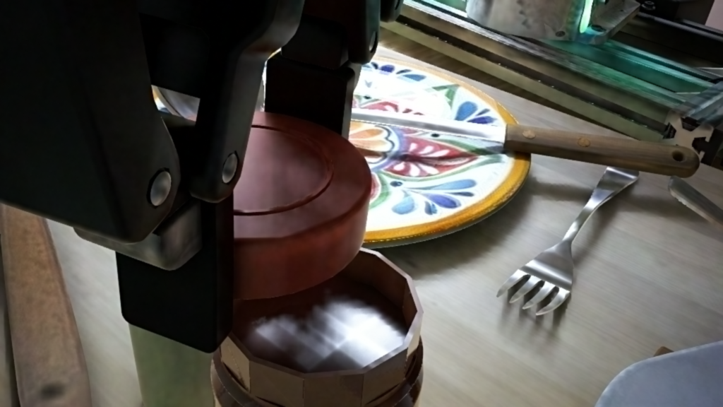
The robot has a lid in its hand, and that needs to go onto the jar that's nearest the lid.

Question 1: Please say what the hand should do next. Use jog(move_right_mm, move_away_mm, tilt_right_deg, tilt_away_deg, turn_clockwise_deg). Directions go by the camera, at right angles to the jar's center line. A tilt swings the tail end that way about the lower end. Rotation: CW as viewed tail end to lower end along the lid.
jog(17.1, -8.3, -2, 1, 0)
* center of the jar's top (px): [320, 300]
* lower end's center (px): [247, 219]
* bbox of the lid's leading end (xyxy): [121, 158, 365, 300]
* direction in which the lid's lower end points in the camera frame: [-0.10, 0.82, 0.56]
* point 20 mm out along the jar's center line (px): [323, 233]
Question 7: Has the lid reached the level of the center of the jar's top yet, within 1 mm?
no
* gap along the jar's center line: 18 mm
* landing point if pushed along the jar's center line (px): [249, 279]
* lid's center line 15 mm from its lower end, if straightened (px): [245, 163]
